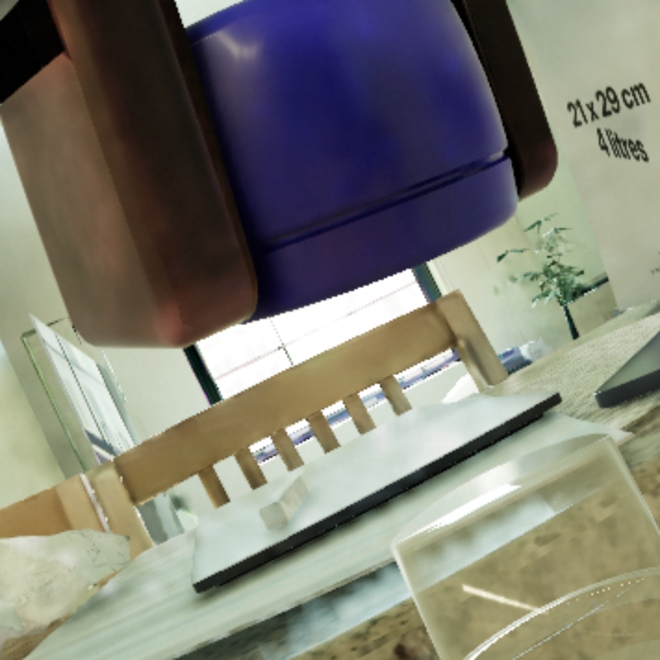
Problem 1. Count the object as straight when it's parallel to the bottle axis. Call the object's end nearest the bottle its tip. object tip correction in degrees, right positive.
7
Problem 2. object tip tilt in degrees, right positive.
-7
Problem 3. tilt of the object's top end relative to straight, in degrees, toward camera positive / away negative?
+11°
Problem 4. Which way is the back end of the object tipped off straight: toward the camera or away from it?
The back end is tipped toward the camera.
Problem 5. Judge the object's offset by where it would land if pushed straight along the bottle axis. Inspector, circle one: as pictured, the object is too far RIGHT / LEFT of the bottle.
Left
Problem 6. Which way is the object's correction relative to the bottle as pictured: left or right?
Right
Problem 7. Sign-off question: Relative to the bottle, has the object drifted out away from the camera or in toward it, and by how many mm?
In toward the camera, 6.4 mm
